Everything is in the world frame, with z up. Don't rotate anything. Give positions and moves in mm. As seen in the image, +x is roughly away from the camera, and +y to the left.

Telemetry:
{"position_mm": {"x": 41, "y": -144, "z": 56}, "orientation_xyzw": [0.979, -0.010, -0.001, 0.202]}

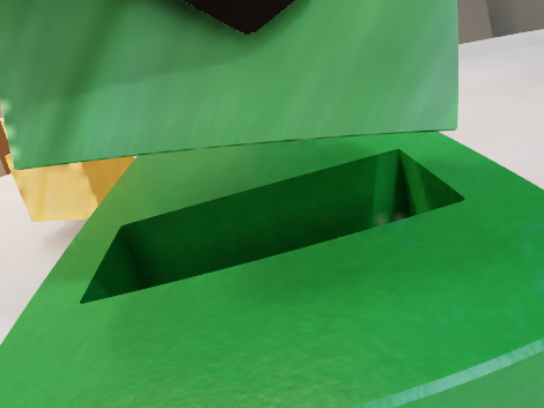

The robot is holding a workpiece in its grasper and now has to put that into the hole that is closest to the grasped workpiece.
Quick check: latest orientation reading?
[0.979, -0.010, -0.001, 0.202]
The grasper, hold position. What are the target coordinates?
{"x": 41, "y": -144, "z": 56}
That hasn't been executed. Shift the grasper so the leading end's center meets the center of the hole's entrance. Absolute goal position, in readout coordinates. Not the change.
{"x": 44, "y": -144, "z": 38}
